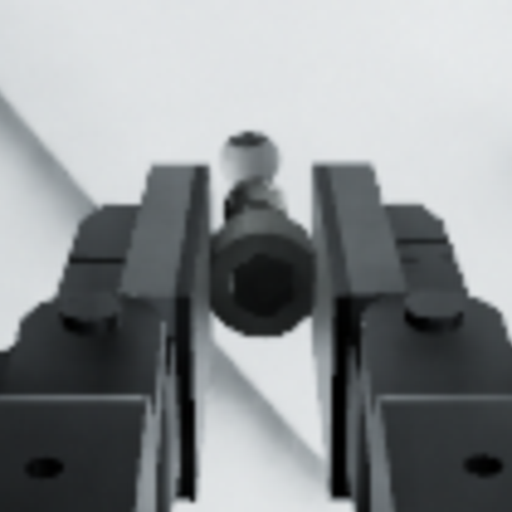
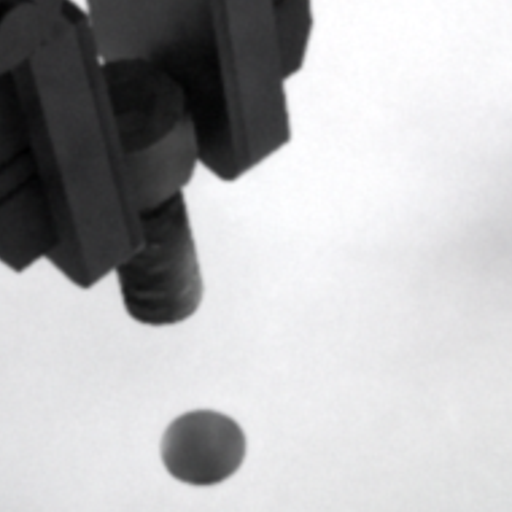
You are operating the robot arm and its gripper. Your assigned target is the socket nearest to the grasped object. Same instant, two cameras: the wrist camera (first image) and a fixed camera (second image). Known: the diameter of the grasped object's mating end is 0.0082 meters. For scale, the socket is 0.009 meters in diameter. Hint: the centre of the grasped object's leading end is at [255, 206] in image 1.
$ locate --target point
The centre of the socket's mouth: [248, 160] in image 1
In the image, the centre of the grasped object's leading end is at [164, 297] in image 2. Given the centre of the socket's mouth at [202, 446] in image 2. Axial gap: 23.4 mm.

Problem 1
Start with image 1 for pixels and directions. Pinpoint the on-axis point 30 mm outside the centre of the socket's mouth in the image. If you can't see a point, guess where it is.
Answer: [255, 263]

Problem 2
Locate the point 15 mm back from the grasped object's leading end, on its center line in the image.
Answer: [259, 246]

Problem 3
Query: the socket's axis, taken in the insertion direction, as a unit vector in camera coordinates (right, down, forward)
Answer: [-0.02, -0.34, 0.94]

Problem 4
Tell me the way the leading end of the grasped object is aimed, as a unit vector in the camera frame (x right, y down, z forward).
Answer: [-0.01, -0.18, 0.98]

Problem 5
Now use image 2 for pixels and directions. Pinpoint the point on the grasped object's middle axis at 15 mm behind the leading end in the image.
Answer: [141, 198]

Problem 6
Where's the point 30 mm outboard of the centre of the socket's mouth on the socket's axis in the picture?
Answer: [189, 291]

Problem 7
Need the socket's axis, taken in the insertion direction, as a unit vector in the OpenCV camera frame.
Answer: [0.02, 0.56, 0.83]

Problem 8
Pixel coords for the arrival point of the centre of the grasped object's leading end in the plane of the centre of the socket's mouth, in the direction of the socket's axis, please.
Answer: [175, 417]

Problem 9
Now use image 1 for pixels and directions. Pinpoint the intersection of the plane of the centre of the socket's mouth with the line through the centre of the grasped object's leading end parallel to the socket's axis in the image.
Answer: [249, 131]

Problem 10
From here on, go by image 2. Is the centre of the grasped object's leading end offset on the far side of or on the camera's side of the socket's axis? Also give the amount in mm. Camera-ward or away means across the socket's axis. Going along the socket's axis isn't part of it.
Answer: Far side, 3.9 mm

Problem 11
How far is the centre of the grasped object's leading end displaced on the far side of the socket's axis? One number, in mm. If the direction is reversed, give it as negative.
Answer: +3.9

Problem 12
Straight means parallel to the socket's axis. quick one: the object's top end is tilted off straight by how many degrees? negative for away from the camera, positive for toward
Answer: -8°

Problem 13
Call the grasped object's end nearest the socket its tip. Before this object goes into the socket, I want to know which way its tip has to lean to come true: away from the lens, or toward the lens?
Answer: Away from the lens

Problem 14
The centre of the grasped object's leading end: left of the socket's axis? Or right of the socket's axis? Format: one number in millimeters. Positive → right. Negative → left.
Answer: -2.5

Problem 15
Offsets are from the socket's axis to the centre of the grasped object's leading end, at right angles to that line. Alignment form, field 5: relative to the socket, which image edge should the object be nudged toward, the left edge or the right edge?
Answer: Right edge

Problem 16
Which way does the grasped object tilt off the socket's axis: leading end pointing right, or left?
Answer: Right
